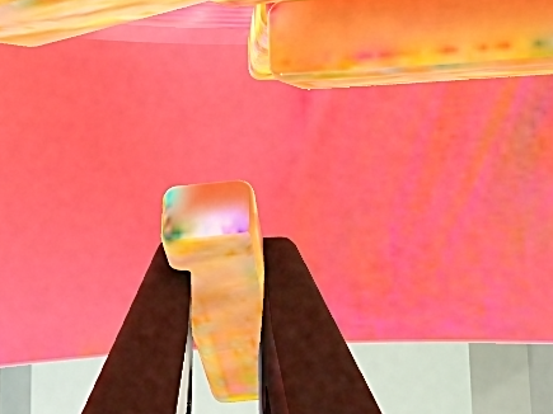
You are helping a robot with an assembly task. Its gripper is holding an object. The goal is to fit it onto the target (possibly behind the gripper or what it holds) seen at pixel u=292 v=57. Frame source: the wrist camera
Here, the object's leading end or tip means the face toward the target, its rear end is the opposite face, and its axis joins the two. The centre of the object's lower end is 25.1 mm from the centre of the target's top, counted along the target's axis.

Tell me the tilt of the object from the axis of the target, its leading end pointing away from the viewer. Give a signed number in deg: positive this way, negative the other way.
35

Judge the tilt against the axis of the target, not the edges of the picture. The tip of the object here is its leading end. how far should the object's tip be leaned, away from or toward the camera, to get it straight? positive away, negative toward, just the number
-35°

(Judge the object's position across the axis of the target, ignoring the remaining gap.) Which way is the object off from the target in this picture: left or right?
left

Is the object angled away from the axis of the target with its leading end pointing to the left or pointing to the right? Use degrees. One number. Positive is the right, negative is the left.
-1

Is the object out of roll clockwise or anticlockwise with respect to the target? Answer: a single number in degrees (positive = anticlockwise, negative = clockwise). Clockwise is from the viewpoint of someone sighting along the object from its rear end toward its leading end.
8

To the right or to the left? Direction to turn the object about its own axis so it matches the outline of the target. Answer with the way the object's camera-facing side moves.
right

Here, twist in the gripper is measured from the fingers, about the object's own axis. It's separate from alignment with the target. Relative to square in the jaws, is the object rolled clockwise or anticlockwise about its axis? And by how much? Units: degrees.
9 degrees anticlockwise

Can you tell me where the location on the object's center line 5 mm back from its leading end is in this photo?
[230, 314]

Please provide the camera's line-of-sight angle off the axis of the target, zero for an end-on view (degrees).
80

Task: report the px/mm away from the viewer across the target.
1.5

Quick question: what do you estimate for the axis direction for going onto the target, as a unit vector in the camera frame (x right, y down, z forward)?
[-0.03, -0.99, 0.15]

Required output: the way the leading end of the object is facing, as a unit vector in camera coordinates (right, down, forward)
[-0.06, -0.72, 0.69]

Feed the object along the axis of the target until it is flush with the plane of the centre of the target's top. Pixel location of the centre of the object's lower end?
[226, 58]
